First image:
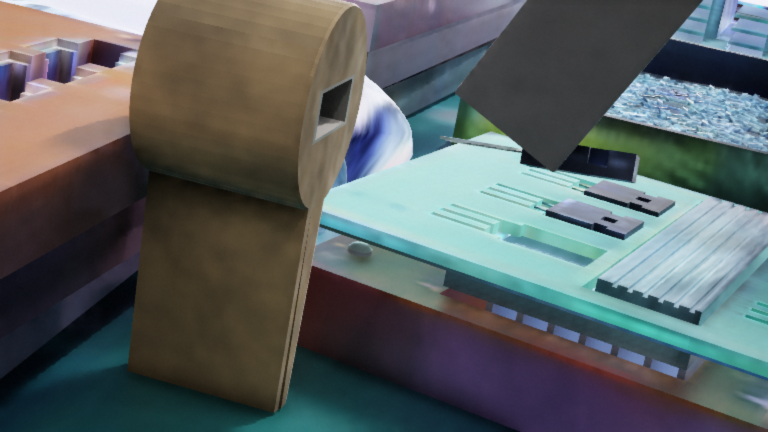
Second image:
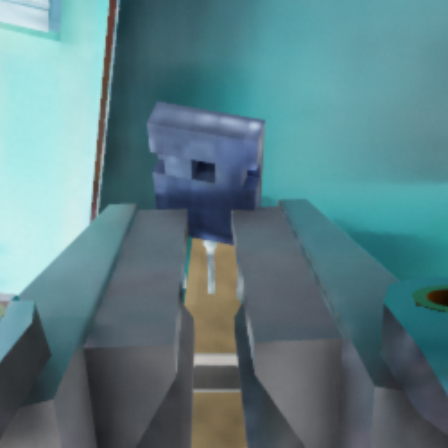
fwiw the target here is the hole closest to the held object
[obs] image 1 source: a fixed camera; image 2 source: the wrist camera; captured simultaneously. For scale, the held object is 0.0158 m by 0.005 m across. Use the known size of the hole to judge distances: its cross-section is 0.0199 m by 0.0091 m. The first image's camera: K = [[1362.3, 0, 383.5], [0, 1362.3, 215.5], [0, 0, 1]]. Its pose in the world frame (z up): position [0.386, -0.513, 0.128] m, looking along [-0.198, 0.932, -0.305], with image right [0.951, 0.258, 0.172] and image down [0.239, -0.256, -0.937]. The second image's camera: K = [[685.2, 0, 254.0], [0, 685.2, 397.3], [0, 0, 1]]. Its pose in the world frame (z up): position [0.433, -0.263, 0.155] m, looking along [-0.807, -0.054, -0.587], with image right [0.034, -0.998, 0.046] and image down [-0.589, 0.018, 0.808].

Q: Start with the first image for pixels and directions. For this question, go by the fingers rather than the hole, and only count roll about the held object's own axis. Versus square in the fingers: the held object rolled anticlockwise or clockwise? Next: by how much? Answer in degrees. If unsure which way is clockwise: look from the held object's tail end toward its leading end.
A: 16° clockwise
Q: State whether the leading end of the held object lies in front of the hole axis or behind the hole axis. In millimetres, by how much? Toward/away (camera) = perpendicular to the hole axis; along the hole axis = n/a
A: 0.1 mm in front
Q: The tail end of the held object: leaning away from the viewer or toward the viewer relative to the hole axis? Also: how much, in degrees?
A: 1° toward
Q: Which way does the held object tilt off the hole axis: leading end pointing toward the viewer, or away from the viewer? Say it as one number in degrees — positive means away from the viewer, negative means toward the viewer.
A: 1
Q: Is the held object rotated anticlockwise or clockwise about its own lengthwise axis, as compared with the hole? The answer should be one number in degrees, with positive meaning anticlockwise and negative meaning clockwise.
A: -14
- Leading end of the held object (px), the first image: [445, 138]
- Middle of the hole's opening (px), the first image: [334, 108]
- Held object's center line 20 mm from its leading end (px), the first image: [548, 155]
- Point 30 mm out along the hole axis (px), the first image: [482, 143]
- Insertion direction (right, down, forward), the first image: [-0.95, -0.24, 0.20]
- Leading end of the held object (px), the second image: [211, 292]
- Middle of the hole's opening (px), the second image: [212, 372]
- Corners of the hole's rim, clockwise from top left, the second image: [165, 355], [258, 355], [259, 389], [163, 389]
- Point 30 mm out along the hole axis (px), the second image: [209, 267]
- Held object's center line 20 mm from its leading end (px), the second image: [209, 211]
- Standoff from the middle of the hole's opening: 22.8 mm
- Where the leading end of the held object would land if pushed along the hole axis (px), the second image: [213, 369]
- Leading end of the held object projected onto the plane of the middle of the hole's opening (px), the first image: [333, 112]
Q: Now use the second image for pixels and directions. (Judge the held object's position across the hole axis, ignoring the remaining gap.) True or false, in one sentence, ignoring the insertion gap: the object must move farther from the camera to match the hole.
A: False, it must not move farther from the camera.
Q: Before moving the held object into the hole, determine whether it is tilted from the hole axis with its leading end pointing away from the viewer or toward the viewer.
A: Away
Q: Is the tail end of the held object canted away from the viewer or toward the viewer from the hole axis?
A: Toward
